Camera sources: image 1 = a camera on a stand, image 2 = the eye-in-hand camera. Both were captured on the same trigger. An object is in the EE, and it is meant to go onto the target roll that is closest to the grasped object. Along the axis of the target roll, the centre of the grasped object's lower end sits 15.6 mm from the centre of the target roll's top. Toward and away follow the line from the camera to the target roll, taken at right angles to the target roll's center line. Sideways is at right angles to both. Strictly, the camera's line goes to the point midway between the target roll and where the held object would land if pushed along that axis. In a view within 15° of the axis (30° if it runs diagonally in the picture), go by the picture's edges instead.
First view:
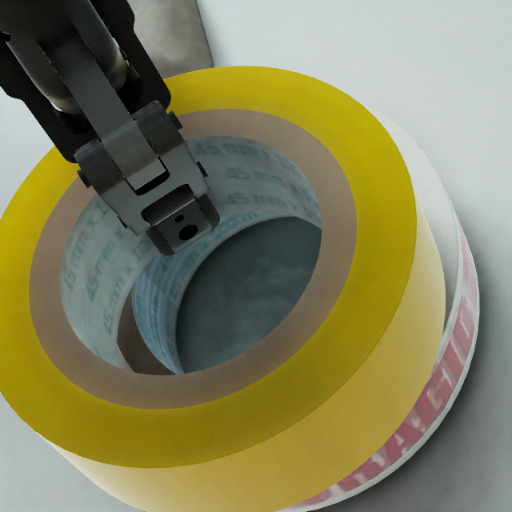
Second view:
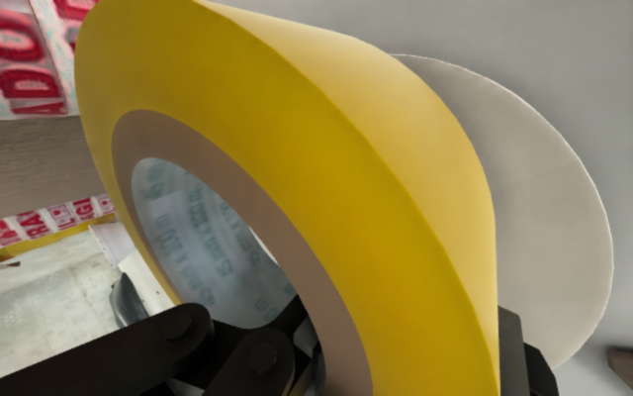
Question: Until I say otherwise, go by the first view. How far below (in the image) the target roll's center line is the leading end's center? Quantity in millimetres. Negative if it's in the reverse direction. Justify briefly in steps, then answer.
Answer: Leading end at [234, 317], target roll at [242, 272]
Gap along the axis ≈ 15.6 mm
Pushed straight on, it lands at [250, 335]
Its miss has a component of 64.4 px toward the bottom of the picture
Scale that way ≈ 2.87 px/mm
Offset = 64.4 / 2.87 = 22.4 mm
=> 22.4
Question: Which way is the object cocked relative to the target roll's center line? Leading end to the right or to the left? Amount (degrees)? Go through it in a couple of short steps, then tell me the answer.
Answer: Leading end at [234, 317]
30 mm back along its center line: [200, 269]
If it were straight, that would be at [200, 279]
The difference has a component of 0.4 px to the right
At about 3.31 px/mm, that's 0.4 / 3.31 = 0.1 mm
Its rear end leans asin(0.1 / 30) = 0° that way
=> 0°
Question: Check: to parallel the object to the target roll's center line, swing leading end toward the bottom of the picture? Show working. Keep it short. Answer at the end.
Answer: Leading end at [234, 317]
30 mm back along its center line: [200, 269]
If it were straight, that would be at [200, 279]
The difference has a component of 10.6 px toward the top of the picture
At about 3.19 px/mm, that's 10.6 / 3.19 = 3.3 mm
Its rear end leans asin(3.3 / 30) = 6° that way, so its leading end points toward the bottom of the picture
=> no
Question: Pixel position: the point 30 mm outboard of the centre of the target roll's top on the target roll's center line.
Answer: [211, 233]
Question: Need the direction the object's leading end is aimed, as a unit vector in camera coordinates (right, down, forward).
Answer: [0.31, 0.50, 0.81]
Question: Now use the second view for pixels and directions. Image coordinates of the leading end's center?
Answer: [298, 219]
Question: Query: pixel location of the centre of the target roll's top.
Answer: [356, 241]
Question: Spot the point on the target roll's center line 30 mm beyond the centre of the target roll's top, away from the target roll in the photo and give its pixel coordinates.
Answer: [312, 282]
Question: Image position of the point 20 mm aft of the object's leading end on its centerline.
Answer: [264, 246]
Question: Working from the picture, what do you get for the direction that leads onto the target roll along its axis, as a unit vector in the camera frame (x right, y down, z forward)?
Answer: [0.63, -0.33, 0.71]
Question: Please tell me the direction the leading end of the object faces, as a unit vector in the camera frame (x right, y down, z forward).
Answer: [0.55, -0.41, 0.72]
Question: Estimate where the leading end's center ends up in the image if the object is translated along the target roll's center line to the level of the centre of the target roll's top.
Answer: [321, 206]
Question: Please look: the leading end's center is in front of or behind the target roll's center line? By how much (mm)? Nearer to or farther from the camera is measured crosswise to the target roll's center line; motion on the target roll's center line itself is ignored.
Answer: 4.5 mm behind
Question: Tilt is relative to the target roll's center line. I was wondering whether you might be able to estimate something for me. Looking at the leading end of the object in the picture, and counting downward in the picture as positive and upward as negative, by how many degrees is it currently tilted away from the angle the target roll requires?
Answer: -6°
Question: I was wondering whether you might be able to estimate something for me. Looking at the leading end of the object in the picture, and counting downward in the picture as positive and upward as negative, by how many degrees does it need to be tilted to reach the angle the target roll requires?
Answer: +6°
